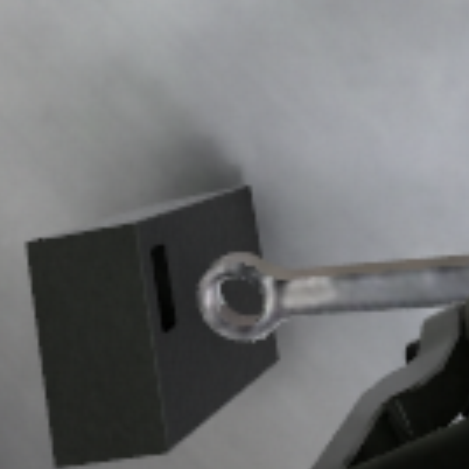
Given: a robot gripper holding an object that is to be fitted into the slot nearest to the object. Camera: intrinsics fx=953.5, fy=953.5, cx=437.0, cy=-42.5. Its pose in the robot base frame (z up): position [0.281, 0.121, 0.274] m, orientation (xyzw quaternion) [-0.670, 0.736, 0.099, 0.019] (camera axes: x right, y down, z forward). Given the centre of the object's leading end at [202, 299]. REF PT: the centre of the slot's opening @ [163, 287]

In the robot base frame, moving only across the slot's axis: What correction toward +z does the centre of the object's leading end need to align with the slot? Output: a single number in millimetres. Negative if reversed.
-10.6
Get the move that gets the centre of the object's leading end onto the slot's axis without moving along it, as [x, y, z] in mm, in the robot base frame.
[0.1, 0.0, -10.6]
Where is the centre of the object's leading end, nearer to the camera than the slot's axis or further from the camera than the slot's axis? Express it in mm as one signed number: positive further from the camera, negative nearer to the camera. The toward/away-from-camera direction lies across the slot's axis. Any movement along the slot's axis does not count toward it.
-9.9
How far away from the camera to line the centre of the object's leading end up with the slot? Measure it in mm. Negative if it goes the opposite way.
9.9
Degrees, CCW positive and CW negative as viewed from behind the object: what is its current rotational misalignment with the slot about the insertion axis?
18°
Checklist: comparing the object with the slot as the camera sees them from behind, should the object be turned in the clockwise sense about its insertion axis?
Yes
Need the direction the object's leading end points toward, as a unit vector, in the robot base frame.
[-0.06, 1.00, -0.03]
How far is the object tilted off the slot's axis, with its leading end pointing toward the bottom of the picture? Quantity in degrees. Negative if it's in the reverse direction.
-5
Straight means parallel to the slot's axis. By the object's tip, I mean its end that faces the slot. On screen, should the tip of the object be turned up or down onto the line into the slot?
down
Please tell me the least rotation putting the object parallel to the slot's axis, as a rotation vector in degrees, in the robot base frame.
[2, 0, 4]
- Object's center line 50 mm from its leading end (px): [424, 282]
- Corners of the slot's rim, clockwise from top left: [149, 248], [164, 242], [177, 326], [162, 334]
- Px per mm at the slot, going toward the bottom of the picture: 4.5
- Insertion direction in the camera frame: [-0.96, 0.22, 0.19]
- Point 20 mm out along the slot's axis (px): [243, 273]
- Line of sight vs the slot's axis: 61 degrees
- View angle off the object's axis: 63 degrees
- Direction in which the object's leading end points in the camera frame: [-0.97, 0.14, 0.21]
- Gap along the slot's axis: 14.5 mm
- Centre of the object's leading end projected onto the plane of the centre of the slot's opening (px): [142, 309]
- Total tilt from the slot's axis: 5 degrees
